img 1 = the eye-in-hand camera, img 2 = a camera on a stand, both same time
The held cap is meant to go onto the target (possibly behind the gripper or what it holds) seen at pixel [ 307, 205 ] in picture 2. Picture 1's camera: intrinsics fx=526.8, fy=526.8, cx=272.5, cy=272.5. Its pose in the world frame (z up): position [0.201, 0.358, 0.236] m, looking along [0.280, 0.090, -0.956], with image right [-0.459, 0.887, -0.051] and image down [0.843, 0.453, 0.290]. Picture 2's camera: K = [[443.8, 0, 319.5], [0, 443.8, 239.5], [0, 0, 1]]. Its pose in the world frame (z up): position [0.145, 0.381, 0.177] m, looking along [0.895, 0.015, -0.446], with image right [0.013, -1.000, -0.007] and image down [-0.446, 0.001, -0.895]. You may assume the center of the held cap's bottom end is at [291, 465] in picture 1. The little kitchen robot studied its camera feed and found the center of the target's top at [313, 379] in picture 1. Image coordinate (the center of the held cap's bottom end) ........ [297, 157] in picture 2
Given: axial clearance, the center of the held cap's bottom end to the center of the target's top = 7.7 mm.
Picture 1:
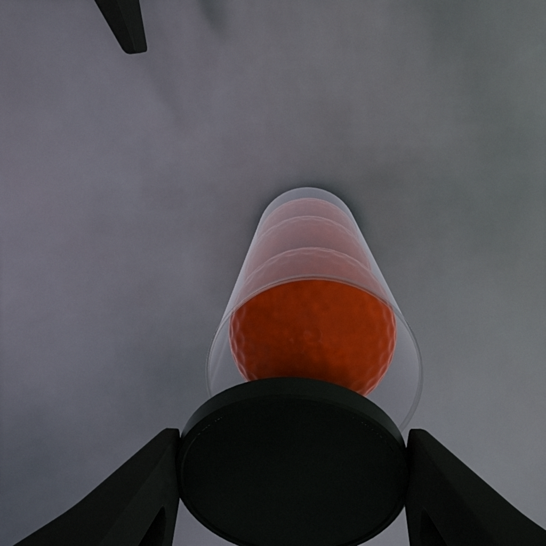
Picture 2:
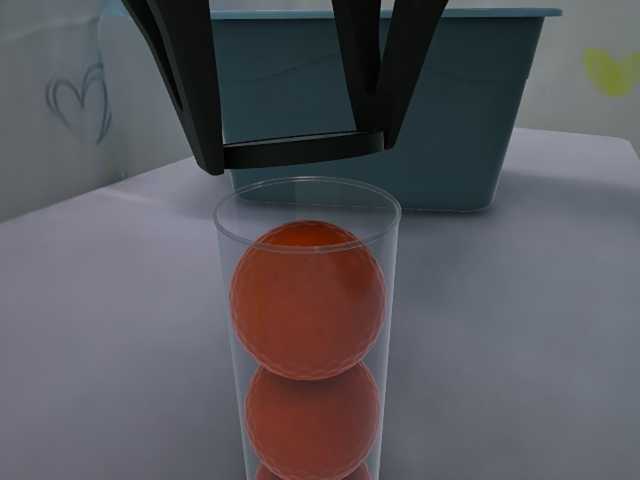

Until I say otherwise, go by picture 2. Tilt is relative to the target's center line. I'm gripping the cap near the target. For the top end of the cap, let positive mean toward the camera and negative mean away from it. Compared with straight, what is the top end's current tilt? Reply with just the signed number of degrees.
-12
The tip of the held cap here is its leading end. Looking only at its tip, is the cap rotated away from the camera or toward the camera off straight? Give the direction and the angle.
Toward the camera, 12°
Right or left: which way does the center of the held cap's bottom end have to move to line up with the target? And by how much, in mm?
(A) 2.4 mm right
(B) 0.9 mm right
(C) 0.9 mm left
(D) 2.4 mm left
A
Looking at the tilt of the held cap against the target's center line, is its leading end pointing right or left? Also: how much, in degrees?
Right, 5 degrees
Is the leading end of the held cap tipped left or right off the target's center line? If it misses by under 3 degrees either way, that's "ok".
Right
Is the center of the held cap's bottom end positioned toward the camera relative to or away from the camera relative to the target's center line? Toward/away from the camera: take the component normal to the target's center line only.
Away
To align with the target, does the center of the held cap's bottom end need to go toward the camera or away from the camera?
Toward
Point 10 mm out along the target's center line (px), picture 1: [314, 404]
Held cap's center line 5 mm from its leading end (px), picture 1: [290, 485]
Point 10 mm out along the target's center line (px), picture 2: [306, 166]
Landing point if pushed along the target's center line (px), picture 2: [297, 184]
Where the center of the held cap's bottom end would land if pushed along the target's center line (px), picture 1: [292, 442]
